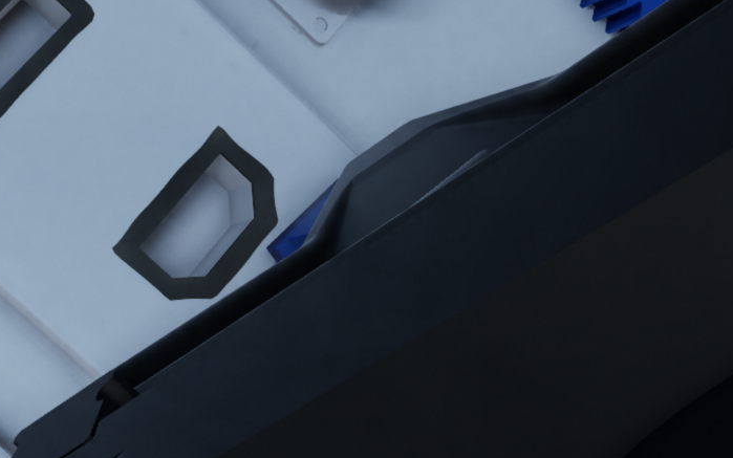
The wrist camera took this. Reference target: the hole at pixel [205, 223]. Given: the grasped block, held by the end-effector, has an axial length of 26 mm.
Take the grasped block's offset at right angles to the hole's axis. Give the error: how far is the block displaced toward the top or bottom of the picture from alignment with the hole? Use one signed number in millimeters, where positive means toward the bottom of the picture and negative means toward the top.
+6.1 mm
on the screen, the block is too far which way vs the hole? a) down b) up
a
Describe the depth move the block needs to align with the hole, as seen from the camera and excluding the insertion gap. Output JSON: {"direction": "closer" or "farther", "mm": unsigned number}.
{"direction": "closer", "mm": 14.3}
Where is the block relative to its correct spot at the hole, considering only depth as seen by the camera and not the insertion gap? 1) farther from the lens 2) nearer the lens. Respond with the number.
1
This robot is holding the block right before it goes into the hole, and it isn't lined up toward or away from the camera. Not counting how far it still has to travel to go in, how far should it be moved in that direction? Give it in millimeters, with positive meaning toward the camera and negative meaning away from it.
+14.3 mm
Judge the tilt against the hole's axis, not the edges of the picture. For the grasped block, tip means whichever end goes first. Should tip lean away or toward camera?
away
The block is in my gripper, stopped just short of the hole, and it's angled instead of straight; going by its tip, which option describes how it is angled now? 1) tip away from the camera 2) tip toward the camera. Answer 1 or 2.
2
